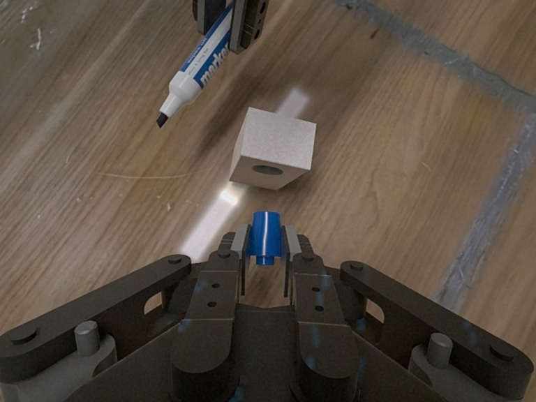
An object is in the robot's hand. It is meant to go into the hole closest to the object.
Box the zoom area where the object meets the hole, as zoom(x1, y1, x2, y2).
zoom(210, 110, 400, 300)
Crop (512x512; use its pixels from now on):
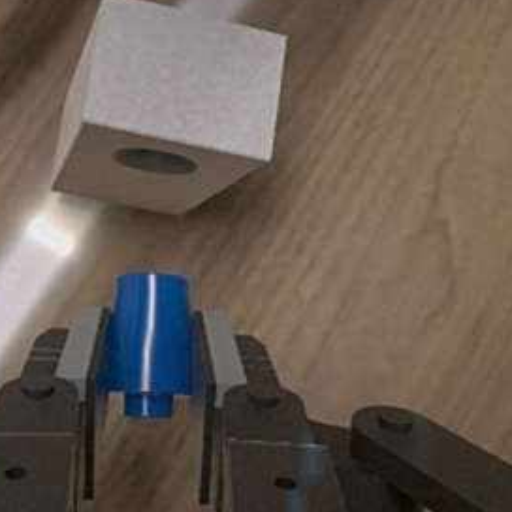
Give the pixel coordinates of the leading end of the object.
[153, 279]
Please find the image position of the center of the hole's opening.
[154, 162]
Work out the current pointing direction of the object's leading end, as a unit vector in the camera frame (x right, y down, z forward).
[0.04, -0.97, 0.22]
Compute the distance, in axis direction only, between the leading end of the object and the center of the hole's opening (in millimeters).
28.5 mm
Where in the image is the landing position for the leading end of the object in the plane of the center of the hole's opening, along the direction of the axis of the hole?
[173, 148]
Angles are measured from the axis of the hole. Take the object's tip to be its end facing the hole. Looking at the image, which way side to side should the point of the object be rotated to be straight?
Right
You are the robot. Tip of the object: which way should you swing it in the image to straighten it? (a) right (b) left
a
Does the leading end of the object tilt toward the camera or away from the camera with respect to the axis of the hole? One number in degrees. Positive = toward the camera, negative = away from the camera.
-4
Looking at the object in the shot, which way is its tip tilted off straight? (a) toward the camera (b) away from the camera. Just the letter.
b
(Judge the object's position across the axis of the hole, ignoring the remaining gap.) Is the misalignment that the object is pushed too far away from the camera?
No
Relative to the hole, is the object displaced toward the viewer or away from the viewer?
Toward the viewer
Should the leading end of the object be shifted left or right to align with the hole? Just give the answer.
left
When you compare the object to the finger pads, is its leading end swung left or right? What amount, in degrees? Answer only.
0°
